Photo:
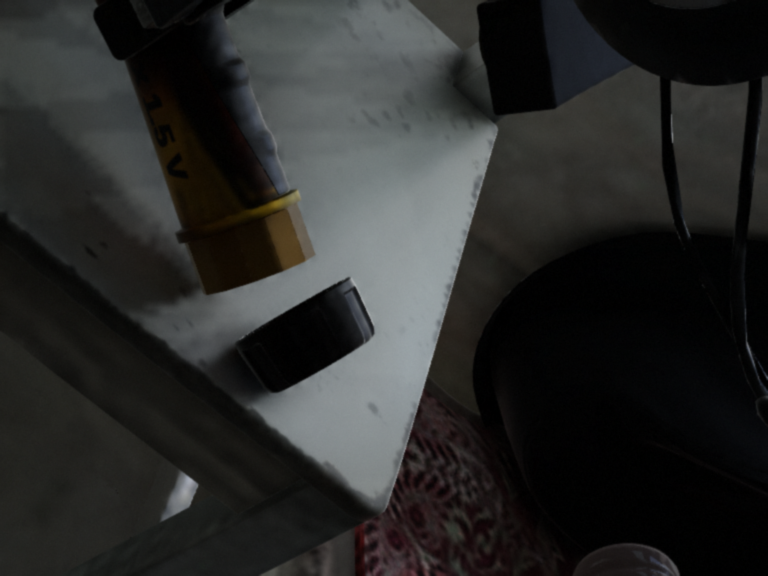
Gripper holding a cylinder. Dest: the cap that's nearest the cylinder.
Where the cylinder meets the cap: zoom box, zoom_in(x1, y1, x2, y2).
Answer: zoom_in(80, 0, 490, 410)
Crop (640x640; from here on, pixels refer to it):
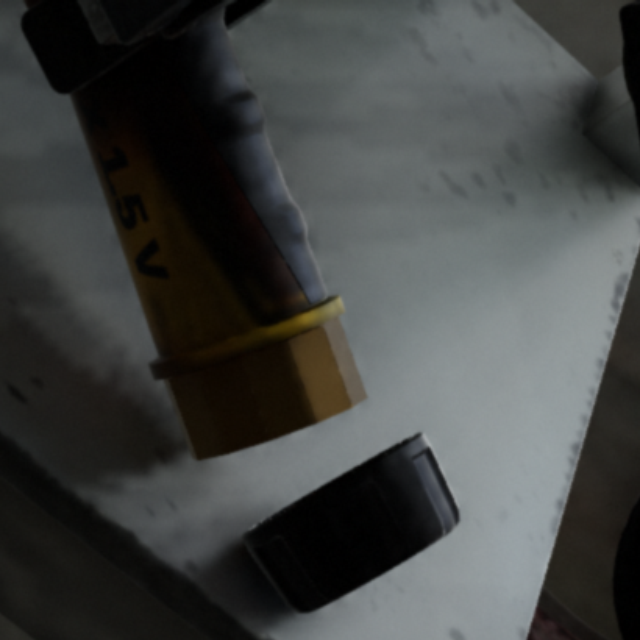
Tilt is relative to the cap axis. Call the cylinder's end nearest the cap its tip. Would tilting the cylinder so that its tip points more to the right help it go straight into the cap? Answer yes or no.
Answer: yes
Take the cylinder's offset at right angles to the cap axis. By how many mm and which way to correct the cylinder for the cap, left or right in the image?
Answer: 4.3 mm right
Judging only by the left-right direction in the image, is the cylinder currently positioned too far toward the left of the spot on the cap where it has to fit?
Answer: Yes
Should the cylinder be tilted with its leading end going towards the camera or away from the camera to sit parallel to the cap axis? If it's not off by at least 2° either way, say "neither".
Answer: towards
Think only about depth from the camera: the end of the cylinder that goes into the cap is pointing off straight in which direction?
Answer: Away from the camera
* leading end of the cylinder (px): (279, 428)
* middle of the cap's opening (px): (331, 483)
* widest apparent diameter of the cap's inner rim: 190 px
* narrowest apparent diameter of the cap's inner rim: 4 px
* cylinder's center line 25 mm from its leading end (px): (245, 333)
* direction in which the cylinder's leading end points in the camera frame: [0.33, 0.93, 0.12]
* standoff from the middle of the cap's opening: 18.2 mm
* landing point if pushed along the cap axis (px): (316, 491)
